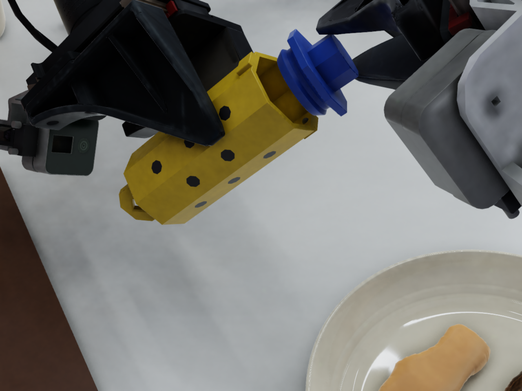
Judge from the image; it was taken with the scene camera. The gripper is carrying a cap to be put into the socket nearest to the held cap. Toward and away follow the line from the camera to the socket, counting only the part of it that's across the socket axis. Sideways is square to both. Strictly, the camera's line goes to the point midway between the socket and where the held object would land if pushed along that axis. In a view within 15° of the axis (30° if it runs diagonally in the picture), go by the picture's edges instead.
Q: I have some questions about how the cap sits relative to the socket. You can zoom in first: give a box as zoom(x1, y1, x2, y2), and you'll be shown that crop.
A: zoom(210, 30, 350, 170)
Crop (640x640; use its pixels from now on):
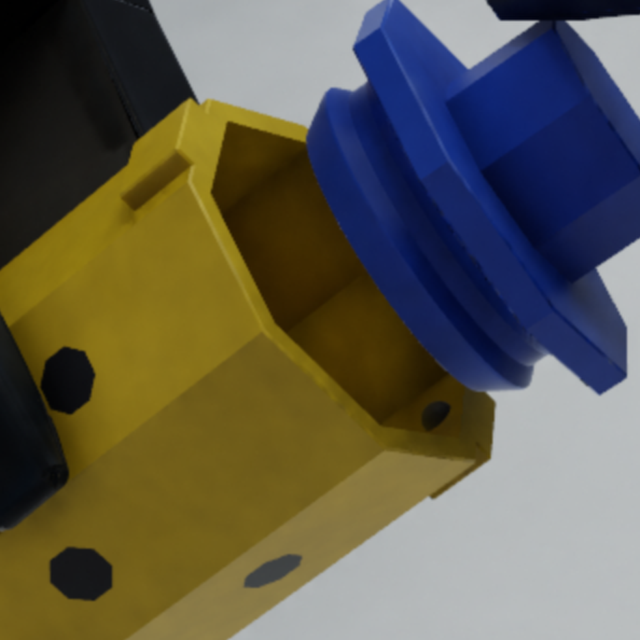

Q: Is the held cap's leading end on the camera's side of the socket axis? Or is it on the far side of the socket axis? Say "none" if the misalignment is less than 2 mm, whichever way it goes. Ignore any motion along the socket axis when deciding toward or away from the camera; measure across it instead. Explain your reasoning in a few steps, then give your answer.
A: Leading end at (397,260), socket at (344,279)
Gap along the axis ≈ 6.1 mm
Pushed straight in, it lands at (356,291)
Its miss has a component of 2.6 px away from the camera
Scale that way ≈ 3.54 px/mm
Offset = 2.6 / 3.54 = 0.7 mm
Answer: none

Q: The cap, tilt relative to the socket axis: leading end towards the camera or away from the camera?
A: Towards

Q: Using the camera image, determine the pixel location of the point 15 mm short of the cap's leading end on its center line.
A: (510,183)

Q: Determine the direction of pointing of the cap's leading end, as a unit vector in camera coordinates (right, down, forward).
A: [-0.80, 0.51, 0.31]

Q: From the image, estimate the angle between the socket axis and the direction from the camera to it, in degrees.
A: 67

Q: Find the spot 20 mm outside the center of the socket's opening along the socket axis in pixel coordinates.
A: (480,174)

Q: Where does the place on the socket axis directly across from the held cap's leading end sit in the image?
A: (385,248)
